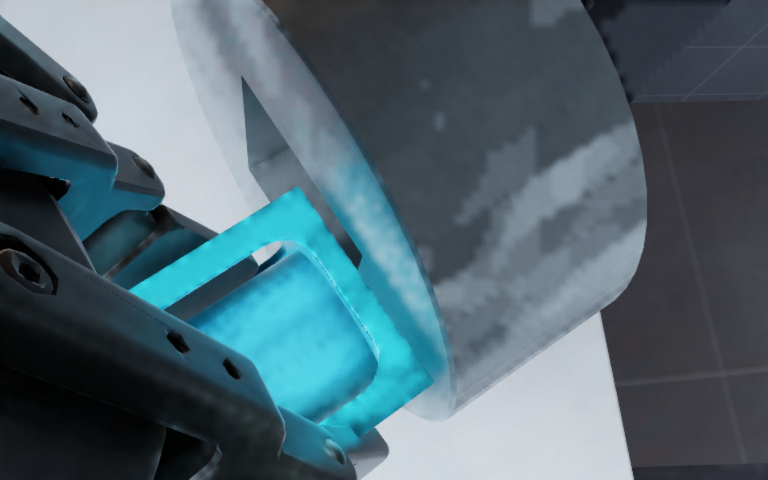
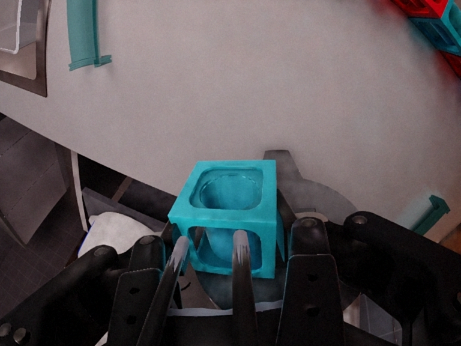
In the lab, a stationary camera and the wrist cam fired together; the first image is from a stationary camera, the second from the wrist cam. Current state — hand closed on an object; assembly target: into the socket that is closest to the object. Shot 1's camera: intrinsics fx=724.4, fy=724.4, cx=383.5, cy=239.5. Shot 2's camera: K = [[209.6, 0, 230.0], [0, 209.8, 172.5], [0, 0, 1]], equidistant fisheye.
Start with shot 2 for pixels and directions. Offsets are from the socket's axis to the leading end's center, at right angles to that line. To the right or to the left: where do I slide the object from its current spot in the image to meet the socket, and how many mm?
To the right, 28.6 mm
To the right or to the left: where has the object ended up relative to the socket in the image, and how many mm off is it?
To the left, 28.6 mm
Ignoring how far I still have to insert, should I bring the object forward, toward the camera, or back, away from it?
I should bring it back.
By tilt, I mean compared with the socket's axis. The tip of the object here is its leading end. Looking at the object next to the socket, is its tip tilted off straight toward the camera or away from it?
Its tip is tilted off toward the camera.
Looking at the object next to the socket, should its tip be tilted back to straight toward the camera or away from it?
Its tip should be tilted back away from the camera.
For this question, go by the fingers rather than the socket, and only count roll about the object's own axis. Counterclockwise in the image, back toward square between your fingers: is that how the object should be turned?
Yes
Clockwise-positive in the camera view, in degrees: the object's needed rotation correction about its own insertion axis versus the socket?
-3°
